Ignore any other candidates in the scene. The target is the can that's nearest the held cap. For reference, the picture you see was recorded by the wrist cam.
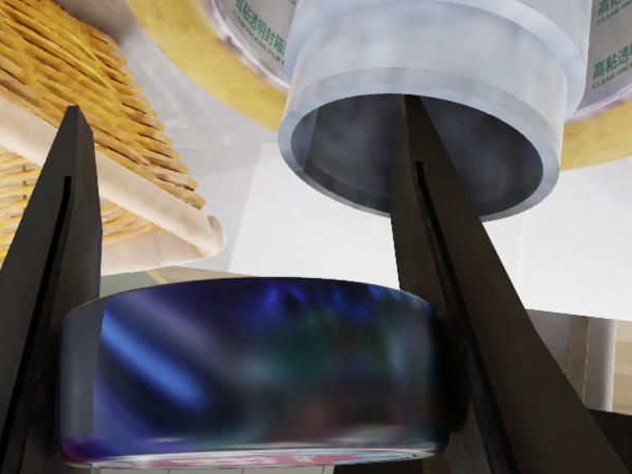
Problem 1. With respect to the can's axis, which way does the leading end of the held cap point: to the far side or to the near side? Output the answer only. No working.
near side
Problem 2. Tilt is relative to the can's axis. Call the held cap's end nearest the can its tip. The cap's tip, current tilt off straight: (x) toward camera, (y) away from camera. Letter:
x
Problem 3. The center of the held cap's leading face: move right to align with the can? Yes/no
yes
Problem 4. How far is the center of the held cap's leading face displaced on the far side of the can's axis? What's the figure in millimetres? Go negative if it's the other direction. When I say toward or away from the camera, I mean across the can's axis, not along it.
0.0
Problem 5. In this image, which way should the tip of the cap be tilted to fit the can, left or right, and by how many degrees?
Right, 16 degrees
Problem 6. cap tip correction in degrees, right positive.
16
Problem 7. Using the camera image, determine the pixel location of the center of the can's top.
[410, 164]
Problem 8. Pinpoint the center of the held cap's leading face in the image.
[247, 326]
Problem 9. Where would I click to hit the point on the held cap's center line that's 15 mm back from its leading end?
[251, 442]
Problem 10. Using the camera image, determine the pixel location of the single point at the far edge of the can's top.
[389, 219]
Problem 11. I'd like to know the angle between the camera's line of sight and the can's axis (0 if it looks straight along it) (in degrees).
61 degrees
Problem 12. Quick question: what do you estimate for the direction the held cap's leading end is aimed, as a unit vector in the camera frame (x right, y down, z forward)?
[-0.03, -0.93, 0.36]
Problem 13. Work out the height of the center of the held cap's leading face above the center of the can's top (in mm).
29.2 mm
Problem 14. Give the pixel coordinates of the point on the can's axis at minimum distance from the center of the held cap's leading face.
[375, 357]
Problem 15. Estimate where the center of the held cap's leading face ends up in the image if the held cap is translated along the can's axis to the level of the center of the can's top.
[293, 141]
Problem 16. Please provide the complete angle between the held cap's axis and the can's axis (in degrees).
16 degrees
